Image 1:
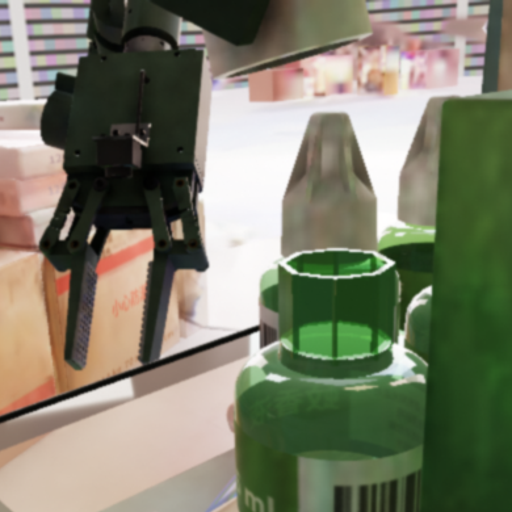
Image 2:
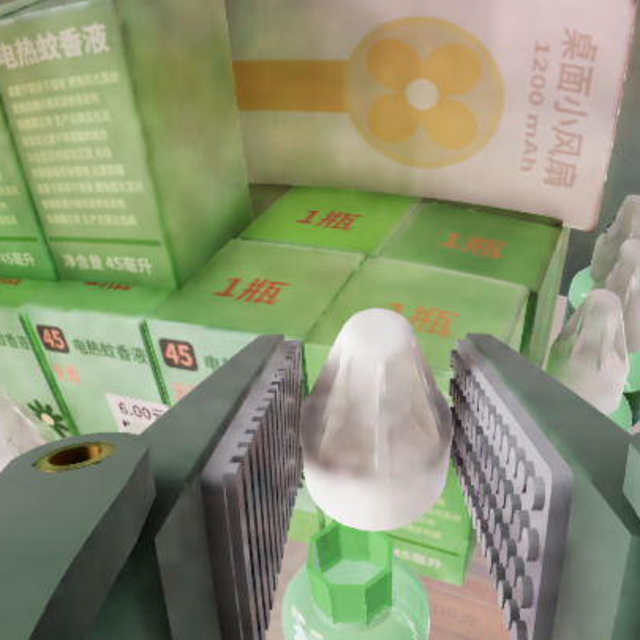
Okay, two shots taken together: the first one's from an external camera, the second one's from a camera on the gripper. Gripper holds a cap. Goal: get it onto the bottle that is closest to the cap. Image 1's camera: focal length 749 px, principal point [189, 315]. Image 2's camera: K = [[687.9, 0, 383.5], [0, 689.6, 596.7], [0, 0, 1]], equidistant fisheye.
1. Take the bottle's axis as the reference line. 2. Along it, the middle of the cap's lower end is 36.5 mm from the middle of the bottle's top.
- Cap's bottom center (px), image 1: [291, 59]
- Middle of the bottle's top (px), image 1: [336, 262]
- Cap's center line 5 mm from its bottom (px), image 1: [284, 28]
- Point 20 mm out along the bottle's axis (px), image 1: [337, 154]
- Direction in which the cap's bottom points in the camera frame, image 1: [0.26, 0.94, 0.23]
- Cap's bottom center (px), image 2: [375, 466]
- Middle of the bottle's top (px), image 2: [350, 553]
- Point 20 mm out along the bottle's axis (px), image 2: [345, 499]
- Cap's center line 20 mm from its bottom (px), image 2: [376, 406]
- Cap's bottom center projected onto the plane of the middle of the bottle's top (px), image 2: [378, 573]
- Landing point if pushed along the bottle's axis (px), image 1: [293, 269]
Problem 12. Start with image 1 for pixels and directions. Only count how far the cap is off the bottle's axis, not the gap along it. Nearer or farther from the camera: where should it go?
farther
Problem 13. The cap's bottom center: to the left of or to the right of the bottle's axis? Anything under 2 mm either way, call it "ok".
Left
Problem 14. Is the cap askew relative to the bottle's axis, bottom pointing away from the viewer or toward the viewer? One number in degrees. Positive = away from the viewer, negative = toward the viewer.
-3.1
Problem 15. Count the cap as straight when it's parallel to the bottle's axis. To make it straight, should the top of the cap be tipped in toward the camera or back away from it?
It should be tipped 3.1 degrees in toward the camera.
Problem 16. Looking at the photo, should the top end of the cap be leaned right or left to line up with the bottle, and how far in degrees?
Right, 12.5°
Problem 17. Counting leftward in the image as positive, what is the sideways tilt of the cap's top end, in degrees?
12.5°
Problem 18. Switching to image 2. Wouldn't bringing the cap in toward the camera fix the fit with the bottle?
No
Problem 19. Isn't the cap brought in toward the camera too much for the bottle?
Yes
